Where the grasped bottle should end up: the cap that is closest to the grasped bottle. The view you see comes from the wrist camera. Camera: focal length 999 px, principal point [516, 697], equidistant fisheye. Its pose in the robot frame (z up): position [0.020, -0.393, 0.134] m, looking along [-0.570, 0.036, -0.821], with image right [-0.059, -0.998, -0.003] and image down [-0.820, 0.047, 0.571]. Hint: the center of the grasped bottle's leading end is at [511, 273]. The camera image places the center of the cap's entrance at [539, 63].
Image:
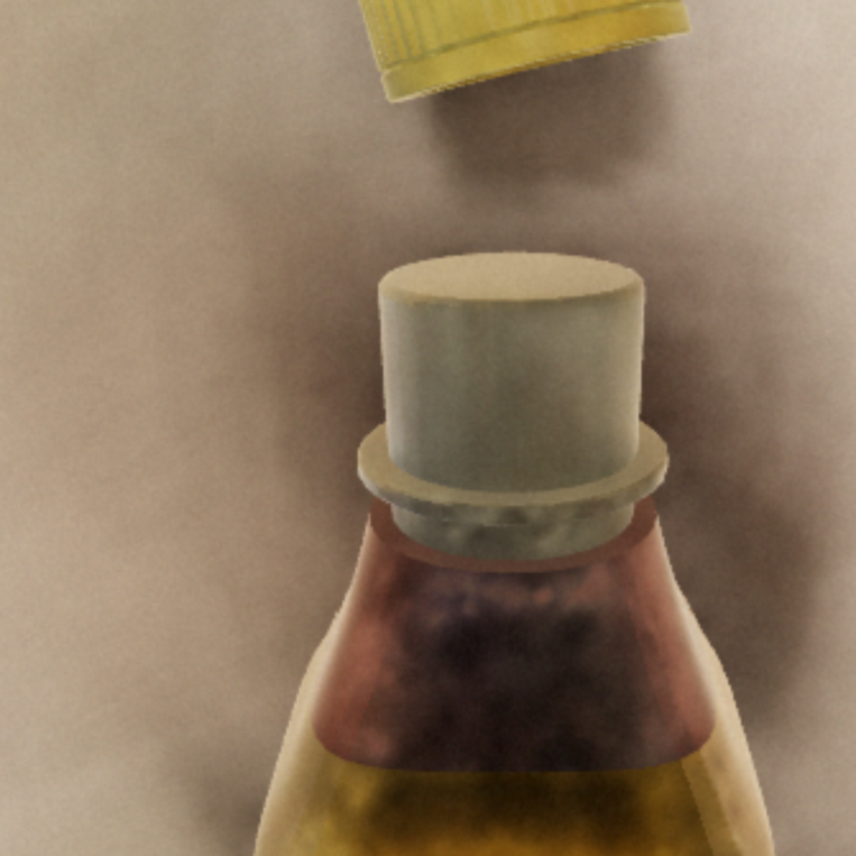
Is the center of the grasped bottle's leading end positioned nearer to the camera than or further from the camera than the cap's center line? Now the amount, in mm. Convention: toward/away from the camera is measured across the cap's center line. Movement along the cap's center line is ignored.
Unclear from this view: probably between 10.0 mm nearer and 15.0 mm further. A closer look or another angle would help.
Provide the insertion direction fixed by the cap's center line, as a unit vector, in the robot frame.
[0.98, 0.19, 0.00]
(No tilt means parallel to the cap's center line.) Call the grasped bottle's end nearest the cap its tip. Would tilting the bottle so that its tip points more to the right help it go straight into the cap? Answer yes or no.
no
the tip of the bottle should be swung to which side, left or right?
left
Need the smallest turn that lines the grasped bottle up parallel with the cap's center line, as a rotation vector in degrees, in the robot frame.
[0, 1, 14]
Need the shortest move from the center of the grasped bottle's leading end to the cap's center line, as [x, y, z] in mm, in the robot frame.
[1.5, -7.7, -6.9]
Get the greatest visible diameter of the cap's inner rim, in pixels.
264 px
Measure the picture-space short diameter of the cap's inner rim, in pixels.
7 px
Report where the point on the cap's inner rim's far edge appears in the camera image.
[535, 67]
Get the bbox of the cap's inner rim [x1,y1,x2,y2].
[412, 36, 669, 96]
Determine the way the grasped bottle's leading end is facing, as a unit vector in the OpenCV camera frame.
[0.00, -0.81, -0.58]
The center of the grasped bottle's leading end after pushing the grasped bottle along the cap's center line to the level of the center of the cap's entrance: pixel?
[457, 82]
